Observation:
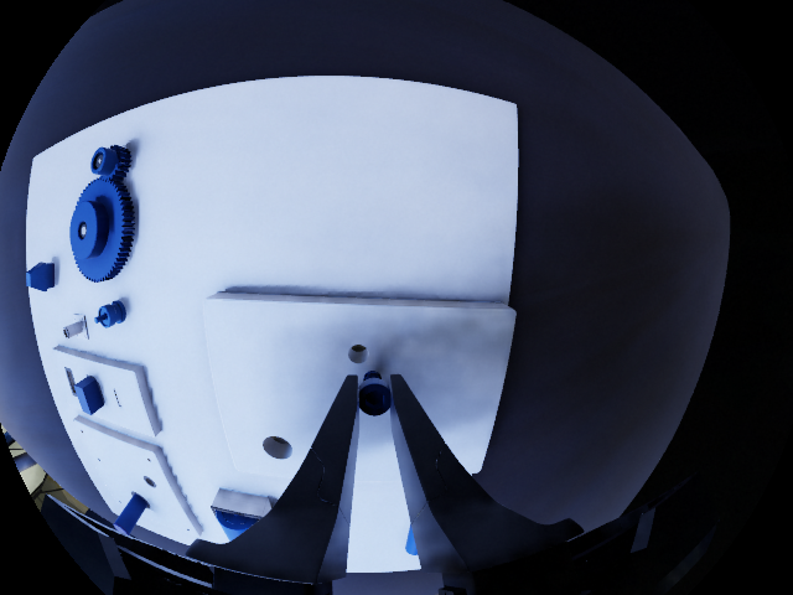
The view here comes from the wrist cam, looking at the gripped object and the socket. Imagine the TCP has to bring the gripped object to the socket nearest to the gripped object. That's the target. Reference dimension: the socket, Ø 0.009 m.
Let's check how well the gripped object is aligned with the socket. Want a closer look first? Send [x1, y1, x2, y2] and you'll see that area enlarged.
[300, 310, 430, 440]
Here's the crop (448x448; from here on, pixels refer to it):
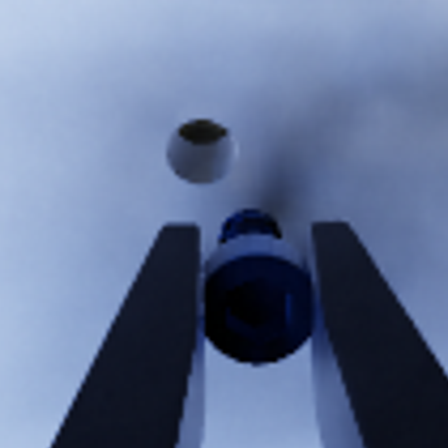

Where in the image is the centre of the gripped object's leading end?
(250,237)

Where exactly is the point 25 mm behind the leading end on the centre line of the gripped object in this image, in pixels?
(257,300)

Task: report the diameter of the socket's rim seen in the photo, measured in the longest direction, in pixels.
70 px

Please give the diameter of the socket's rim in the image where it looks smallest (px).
63 px

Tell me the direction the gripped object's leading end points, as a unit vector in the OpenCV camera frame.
[-0.11, 0.01, 0.99]

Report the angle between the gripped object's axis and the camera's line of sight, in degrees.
16 degrees

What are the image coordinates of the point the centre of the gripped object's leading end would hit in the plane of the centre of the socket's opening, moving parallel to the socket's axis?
(248,225)

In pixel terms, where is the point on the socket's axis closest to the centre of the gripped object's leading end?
(202,163)

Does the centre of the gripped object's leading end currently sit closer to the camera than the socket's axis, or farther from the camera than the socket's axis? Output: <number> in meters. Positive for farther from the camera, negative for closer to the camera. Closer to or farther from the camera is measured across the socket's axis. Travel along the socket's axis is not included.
0.0108

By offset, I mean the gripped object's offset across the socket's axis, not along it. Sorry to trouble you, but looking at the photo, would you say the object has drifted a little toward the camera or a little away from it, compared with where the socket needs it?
away

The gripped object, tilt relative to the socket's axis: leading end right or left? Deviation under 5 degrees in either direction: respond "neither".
neither

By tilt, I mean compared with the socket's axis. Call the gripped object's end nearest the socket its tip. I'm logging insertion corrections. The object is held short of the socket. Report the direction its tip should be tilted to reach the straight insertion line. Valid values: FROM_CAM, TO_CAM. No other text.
TO_CAM
